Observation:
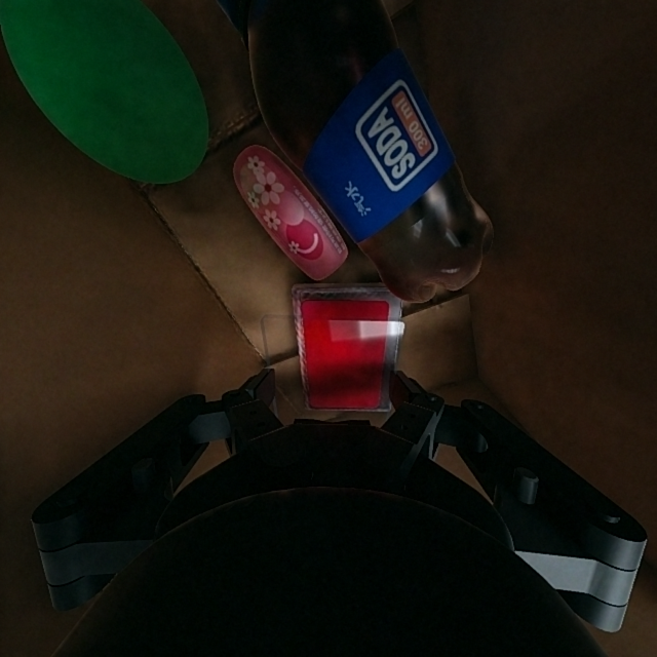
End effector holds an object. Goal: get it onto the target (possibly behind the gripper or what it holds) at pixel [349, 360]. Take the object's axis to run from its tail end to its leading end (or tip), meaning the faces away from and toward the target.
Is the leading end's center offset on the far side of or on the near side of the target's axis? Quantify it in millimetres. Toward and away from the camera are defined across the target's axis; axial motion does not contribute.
6.1 mm to the far side

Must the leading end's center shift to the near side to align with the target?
Yes

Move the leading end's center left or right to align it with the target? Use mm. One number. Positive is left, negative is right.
-13.7

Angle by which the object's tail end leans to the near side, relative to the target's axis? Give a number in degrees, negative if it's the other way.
0

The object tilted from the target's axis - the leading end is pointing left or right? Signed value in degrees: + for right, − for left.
0

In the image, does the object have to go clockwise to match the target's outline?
No.

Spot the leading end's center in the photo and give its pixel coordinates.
(333, 396)

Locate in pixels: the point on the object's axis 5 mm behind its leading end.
(333, 401)

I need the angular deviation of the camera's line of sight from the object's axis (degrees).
46

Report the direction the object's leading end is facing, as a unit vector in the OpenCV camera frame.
[0.02, -0.46, 0.89]

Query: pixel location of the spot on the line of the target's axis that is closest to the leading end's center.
(352, 389)

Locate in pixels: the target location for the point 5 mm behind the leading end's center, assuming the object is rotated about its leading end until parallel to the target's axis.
(333, 401)

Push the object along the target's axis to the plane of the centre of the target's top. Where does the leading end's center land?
(333, 367)
